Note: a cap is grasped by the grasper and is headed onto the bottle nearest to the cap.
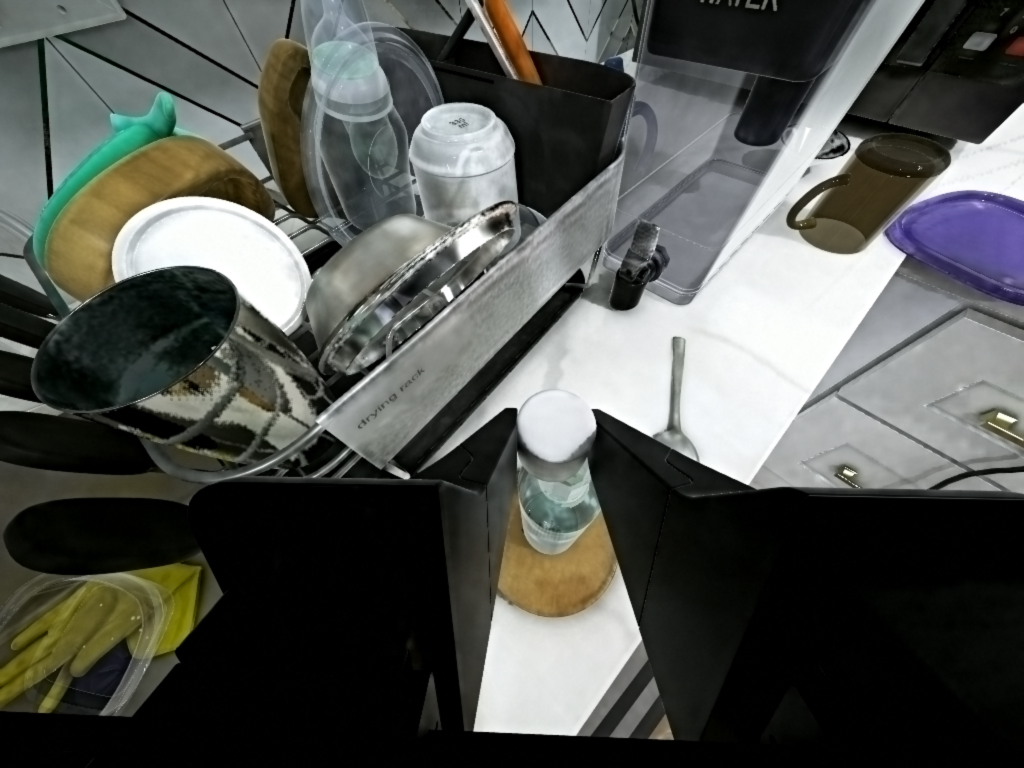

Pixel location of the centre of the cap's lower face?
(551, 447)
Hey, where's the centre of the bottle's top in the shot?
(568, 463)
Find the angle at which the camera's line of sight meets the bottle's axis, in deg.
18 degrees
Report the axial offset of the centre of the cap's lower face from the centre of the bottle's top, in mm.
4 mm
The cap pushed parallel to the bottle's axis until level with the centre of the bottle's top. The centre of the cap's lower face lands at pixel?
(550, 451)
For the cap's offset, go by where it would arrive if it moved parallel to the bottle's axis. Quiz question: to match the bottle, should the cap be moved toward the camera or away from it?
Toward it
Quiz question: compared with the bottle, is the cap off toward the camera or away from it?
Away from it
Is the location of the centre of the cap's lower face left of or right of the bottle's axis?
left
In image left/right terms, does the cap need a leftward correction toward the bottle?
No
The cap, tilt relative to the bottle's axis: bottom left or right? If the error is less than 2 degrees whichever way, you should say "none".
none
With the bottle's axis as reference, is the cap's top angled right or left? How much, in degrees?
right, 1 degree
